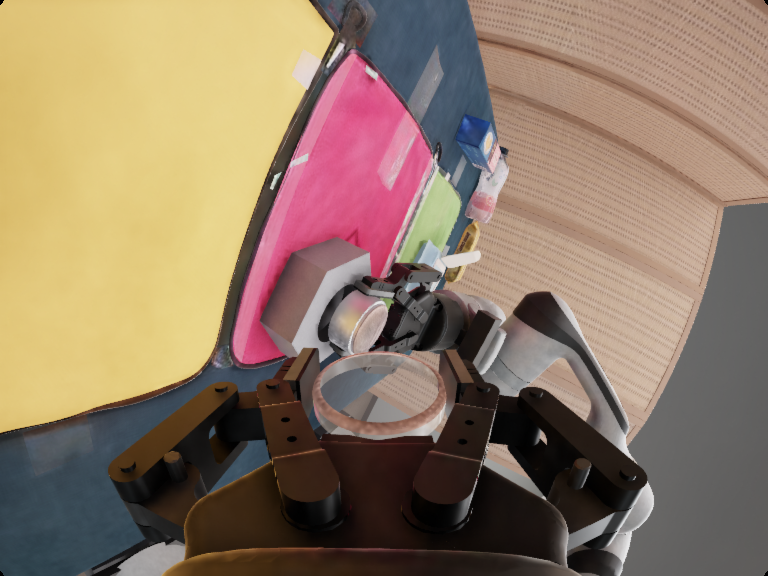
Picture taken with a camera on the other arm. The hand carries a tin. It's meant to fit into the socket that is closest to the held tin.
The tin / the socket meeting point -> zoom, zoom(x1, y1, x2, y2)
zoom(290, 260, 400, 370)
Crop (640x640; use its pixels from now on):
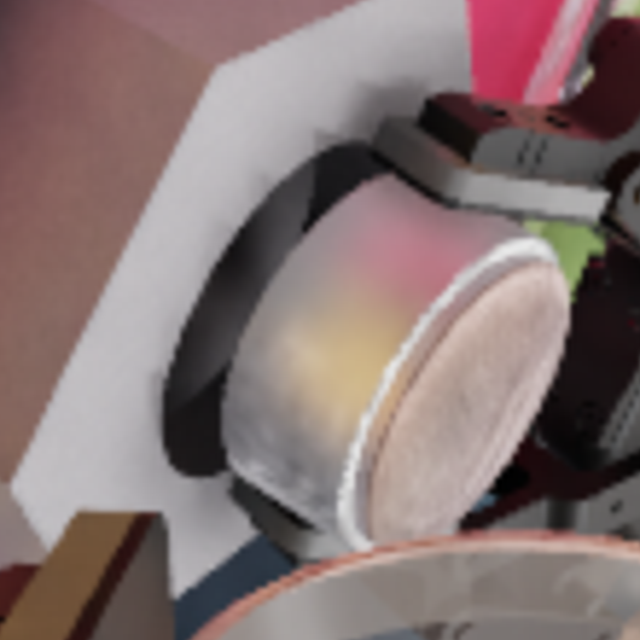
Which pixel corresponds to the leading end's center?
(338, 328)
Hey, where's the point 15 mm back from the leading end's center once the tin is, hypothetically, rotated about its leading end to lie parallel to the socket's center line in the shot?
(413, 371)
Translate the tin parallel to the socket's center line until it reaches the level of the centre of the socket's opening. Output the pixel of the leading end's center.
(291, 300)
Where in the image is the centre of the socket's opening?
(282, 312)
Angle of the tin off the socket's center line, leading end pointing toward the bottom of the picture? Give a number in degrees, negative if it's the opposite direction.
-1
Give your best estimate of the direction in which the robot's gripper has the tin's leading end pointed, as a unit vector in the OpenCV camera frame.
[-0.81, -0.43, 0.39]
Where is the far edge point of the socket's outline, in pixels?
(342, 347)
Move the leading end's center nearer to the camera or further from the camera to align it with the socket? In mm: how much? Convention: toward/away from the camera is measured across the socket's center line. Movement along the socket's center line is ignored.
Can't tell exactly from this view: somewhere between 6.0 mm nearer and 5.0 mm further. A closer look or another angle would help.
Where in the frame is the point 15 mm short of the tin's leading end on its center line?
(410, 371)
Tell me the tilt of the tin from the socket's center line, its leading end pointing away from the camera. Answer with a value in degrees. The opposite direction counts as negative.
5
